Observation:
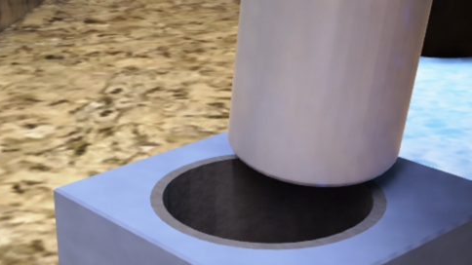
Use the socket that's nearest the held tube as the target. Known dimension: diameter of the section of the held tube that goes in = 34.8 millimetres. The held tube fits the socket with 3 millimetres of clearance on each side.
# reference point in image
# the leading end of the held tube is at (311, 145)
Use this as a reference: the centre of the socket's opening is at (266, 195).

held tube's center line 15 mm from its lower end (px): (320, 78)
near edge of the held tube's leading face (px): (309, 190)
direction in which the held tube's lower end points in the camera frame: [0.01, 0.83, 0.56]
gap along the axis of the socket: 5.6 mm
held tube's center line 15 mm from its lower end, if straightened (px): (315, 74)
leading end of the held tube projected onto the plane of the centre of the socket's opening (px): (309, 170)
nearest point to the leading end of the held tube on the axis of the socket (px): (266, 169)
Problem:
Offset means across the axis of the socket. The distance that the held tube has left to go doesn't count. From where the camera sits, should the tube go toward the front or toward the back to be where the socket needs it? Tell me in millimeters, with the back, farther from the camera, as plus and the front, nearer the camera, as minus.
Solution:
-13.4 mm
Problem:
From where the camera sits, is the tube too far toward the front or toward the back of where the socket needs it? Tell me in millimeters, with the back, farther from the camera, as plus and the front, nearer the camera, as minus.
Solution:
+13.4 mm
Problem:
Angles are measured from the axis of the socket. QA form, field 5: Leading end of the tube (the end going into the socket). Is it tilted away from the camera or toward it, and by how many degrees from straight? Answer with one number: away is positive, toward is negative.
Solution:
8.3°
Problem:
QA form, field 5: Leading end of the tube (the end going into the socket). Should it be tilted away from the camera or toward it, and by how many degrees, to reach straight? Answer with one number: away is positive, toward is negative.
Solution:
-8.3°
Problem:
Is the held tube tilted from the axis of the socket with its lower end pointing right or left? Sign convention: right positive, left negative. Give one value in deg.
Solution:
-4.1
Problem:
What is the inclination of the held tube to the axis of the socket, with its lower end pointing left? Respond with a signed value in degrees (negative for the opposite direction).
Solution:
+4.1
